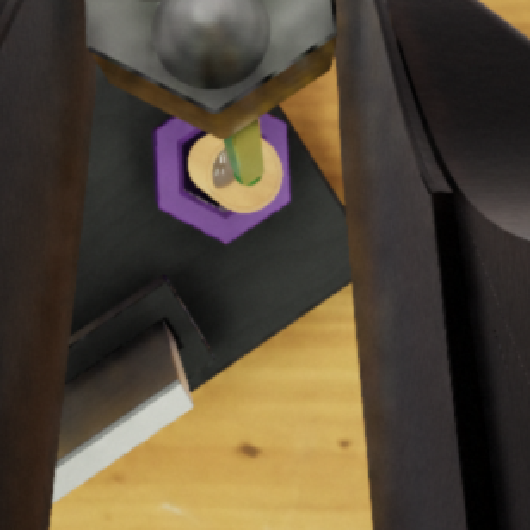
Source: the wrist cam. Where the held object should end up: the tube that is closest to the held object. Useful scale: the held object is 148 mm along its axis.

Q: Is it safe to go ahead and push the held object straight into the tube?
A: No. Swing the held object's back end 6° right and 8° down in the image, pivoting on its leading end. Then push it straight in.
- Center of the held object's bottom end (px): (248, 172)
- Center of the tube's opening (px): (244, 173)
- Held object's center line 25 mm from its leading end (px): (244, 153)
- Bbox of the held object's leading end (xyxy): [235, 158, 262, 186]
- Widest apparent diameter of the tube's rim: 66 px
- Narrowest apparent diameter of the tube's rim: 64 px
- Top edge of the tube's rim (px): (244, 140)
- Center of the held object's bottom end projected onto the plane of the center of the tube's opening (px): (242, 170)
